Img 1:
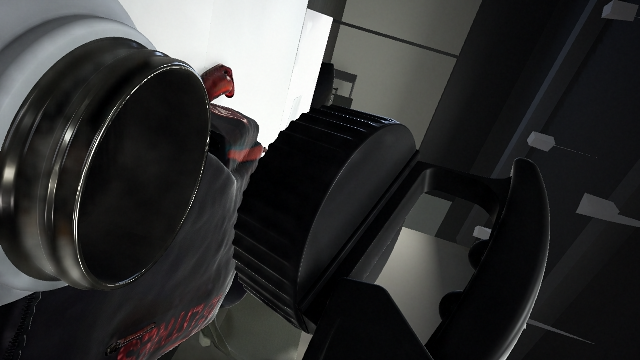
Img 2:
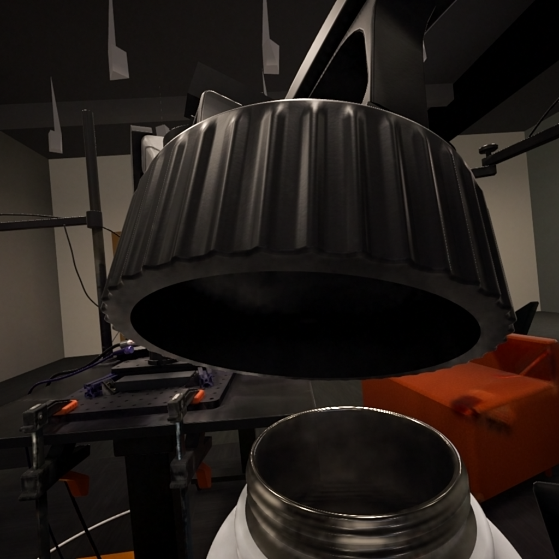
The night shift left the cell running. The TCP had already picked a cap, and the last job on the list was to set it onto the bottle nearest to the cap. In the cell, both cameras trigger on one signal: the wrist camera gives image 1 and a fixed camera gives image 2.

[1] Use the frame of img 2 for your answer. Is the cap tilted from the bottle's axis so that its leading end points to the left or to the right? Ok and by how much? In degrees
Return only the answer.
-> 4 deg left
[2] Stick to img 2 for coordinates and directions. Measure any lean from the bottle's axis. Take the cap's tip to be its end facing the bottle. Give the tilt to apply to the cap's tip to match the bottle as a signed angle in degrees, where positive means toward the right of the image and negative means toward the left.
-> +4°
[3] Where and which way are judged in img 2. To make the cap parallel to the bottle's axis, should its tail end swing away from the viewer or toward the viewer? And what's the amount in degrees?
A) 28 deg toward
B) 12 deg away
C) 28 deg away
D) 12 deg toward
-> A
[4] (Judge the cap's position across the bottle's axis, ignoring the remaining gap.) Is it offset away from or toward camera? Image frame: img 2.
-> Toward
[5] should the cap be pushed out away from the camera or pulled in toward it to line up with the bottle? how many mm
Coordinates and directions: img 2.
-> pushed out away from the camera, 33 mm
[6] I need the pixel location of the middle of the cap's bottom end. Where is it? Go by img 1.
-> [308, 203]
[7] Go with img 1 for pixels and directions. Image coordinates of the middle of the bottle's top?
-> [161, 177]
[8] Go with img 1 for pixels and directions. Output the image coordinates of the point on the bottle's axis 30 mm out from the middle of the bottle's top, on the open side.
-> [274, 213]
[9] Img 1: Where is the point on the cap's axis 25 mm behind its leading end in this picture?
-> [372, 234]
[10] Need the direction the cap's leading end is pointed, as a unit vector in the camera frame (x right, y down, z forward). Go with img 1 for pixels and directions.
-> [-0.80, -0.33, 0.50]
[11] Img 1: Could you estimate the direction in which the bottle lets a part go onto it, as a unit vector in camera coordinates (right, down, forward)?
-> [-0.96, -0.29, 0.05]
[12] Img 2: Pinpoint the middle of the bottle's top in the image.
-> [348, 444]
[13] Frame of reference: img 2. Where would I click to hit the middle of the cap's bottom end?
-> [298, 347]
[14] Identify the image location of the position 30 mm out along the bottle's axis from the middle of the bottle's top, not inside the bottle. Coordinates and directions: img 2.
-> [340, 340]
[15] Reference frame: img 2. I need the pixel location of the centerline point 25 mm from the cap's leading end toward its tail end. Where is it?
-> [302, 238]
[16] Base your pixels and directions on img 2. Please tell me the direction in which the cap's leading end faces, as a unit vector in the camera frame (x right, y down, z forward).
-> [-0.06, 0.89, -0.46]
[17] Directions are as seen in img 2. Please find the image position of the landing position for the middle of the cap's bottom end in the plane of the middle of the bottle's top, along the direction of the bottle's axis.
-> [313, 535]
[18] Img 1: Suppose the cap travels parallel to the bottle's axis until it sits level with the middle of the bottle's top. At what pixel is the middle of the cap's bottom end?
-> [210, 173]
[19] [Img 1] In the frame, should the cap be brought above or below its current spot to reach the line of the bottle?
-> Below
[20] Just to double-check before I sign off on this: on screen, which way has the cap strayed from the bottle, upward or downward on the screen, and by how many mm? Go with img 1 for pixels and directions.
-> Upward, 5 mm
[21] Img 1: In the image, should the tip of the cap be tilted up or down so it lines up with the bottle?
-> down
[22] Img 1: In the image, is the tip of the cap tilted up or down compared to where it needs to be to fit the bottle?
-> up
